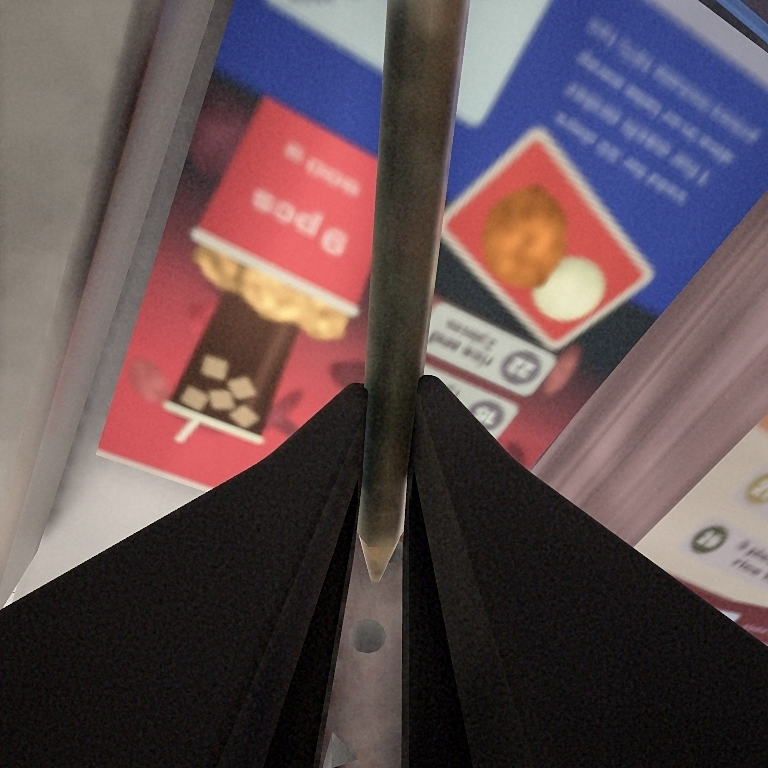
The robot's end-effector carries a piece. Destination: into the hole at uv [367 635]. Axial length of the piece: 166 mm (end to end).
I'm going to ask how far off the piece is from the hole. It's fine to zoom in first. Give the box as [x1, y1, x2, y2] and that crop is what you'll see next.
[260, 470, 470, 680]
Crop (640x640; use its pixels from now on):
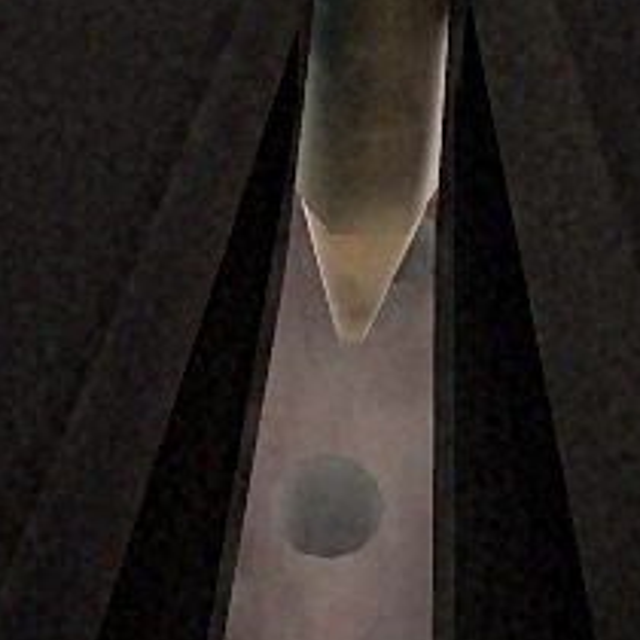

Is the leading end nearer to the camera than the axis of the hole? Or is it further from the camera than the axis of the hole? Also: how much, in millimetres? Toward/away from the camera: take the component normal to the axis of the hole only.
8.7 mm further

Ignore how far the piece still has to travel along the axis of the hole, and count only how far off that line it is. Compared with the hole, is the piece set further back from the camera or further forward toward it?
Further back

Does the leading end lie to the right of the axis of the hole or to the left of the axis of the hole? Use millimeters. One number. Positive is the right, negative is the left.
+0.6

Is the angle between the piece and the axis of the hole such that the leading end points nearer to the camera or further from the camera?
Nearer

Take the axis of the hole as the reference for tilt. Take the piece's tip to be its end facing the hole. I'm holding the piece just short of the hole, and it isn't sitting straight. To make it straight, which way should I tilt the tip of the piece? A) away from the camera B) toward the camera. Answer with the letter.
A

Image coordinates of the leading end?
(347, 370)

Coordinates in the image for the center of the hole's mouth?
(327, 504)

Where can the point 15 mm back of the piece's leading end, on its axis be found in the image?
(363, 197)

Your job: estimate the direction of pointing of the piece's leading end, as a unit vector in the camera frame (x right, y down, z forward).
[-0.07, 0.84, 0.53]

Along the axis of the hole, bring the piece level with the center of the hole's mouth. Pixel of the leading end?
(347, 374)

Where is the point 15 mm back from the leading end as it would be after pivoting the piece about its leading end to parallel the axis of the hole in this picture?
(361, 204)

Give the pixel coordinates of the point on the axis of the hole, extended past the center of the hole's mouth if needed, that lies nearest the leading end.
(327, 500)

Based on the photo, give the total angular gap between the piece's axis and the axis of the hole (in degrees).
2.2
